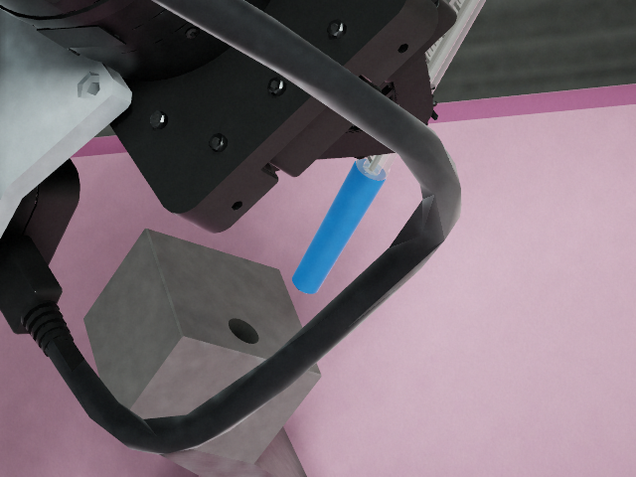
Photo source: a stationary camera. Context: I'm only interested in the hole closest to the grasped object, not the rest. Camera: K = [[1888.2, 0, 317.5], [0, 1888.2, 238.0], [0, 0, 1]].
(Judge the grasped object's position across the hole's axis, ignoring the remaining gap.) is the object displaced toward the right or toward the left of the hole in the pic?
toward the right
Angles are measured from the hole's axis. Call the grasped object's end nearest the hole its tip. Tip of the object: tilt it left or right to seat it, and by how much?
Left by 6°
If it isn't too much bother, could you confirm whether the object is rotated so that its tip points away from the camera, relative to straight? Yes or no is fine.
Yes
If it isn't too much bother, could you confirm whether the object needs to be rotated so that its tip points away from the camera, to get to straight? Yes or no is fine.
No
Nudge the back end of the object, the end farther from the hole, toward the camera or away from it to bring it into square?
Away from it
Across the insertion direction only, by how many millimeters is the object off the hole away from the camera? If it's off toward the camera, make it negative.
-2 mm
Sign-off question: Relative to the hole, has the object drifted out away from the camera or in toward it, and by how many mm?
In toward the camera, 2 mm
